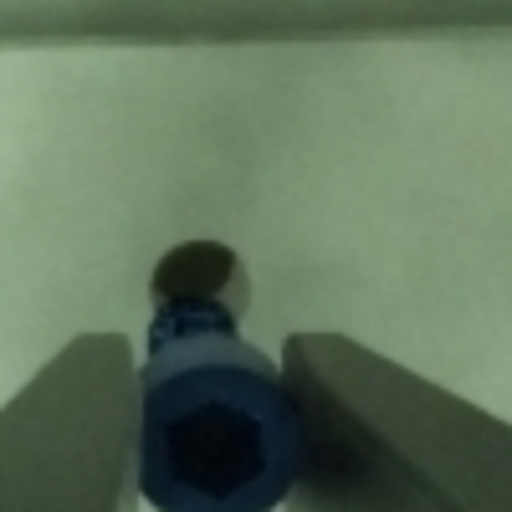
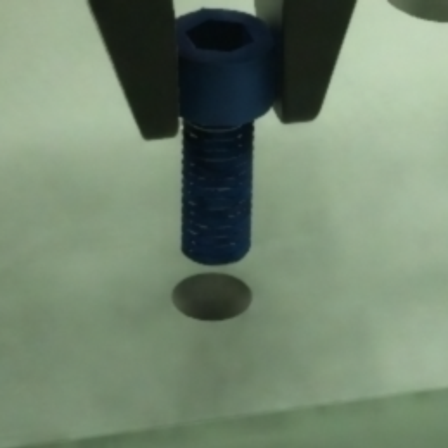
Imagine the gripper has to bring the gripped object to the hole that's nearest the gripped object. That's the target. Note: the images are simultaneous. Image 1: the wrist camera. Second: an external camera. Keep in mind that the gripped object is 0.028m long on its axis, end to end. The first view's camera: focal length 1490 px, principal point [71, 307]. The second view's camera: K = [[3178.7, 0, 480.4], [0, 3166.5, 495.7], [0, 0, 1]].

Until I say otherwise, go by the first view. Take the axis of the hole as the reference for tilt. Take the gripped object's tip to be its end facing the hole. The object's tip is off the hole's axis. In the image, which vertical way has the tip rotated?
Up
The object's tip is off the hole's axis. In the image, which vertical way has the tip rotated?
Up
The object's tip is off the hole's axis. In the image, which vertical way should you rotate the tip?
Down
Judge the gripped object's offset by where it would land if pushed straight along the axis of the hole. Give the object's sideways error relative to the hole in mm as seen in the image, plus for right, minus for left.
-1.1 mm
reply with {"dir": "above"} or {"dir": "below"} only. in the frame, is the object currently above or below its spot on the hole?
{"dir": "below"}
